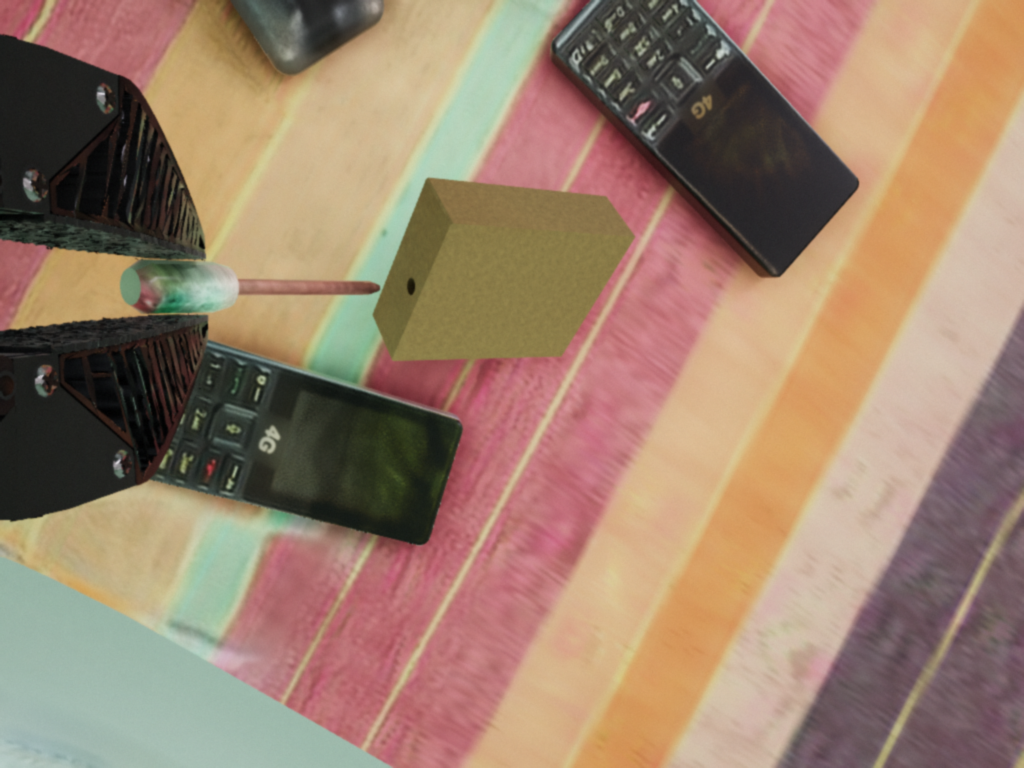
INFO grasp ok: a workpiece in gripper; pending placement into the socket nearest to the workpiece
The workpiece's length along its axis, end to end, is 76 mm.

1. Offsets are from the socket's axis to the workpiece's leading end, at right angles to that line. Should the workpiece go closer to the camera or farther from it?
Closer
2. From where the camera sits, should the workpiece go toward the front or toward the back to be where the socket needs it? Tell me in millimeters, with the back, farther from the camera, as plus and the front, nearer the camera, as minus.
-8 mm
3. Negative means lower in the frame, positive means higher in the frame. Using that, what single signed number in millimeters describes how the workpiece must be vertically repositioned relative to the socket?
+1 mm
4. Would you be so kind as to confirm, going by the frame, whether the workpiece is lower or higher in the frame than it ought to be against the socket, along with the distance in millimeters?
Lower, 1 mm
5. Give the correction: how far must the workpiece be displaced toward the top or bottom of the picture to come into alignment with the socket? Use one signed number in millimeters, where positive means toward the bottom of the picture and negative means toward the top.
-1 mm
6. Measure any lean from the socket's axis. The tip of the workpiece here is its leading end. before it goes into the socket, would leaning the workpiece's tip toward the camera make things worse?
no
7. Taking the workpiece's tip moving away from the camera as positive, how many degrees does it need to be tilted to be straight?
-22°
